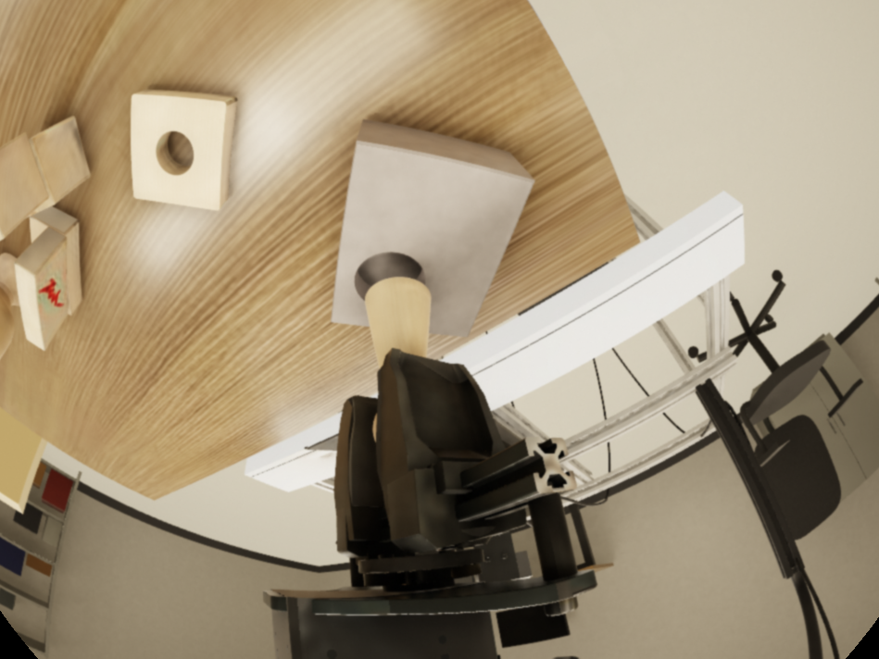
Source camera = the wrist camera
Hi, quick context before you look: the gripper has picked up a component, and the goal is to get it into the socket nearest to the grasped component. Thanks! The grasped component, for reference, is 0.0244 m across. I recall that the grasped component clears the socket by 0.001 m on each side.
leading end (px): (398, 299)
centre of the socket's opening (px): (390, 282)
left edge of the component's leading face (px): (364, 301)
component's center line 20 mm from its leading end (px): (401, 344)
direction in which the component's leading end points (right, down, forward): [-0.12, -0.76, 0.64]
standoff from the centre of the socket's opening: 4.7 mm
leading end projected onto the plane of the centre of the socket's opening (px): (397, 291)
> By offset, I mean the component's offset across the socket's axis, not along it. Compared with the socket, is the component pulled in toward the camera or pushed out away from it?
Pushed out
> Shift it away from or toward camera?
Toward
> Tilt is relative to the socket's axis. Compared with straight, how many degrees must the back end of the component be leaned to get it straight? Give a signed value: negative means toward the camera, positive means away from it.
-9°
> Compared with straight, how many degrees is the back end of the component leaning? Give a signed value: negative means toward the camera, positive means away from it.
+9°
